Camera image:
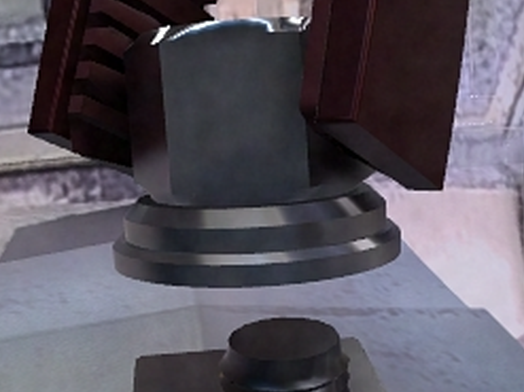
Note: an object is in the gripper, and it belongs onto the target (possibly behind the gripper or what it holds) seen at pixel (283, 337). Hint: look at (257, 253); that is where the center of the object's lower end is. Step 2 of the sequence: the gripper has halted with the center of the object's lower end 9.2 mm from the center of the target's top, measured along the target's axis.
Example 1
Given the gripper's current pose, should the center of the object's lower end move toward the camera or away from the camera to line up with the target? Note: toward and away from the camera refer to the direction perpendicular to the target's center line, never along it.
Toward
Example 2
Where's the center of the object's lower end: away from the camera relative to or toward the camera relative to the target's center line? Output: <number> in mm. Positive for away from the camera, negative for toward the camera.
2.5
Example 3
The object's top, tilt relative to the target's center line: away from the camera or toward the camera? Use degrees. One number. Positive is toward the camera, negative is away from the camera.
-6
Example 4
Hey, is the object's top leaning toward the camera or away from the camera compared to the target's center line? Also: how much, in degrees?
Away, 6 deg
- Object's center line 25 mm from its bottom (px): (241, 27)
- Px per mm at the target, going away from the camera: 3.5
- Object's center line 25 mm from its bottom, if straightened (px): (240, 27)
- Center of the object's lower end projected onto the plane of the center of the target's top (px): (261, 329)
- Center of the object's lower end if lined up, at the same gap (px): (280, 259)
